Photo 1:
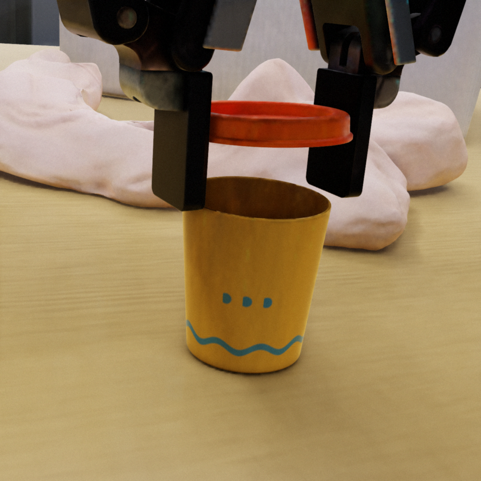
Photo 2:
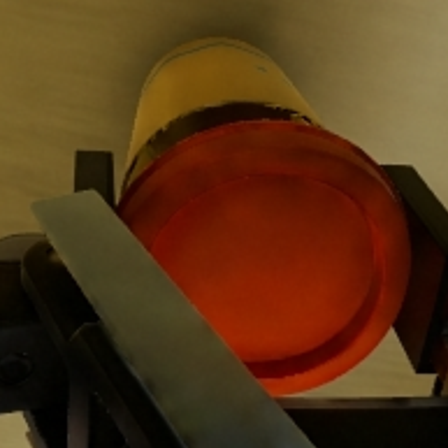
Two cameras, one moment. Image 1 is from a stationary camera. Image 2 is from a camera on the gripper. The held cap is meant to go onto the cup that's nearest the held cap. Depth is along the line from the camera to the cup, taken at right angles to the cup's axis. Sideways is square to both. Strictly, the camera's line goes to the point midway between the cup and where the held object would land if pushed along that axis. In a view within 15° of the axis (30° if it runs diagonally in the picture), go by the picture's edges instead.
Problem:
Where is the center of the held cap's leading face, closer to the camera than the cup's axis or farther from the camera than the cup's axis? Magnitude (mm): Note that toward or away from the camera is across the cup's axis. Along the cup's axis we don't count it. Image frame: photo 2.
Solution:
farther, 0.3 mm
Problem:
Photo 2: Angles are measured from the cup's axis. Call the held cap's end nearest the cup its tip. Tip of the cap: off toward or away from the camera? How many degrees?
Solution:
Toward, 5°
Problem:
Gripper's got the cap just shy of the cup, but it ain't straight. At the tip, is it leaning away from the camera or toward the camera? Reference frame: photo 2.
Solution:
Toward
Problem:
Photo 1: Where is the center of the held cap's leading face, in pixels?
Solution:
(263, 135)
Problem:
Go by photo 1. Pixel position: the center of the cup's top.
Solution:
(257, 196)
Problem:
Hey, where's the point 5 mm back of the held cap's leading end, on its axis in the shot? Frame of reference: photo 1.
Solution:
(263, 118)
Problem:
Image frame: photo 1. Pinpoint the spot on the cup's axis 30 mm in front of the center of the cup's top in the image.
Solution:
(267, 98)
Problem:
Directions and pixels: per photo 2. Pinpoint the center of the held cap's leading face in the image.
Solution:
(257, 260)
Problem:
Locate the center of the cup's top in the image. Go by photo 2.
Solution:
(241, 212)
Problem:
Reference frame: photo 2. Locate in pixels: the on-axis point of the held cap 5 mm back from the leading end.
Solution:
(263, 276)
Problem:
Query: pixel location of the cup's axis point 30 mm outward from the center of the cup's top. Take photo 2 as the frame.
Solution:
(269, 290)
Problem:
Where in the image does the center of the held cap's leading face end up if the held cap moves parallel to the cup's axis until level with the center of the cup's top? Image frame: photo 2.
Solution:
(241, 214)
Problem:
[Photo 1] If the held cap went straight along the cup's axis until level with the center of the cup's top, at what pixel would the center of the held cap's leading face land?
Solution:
(256, 195)
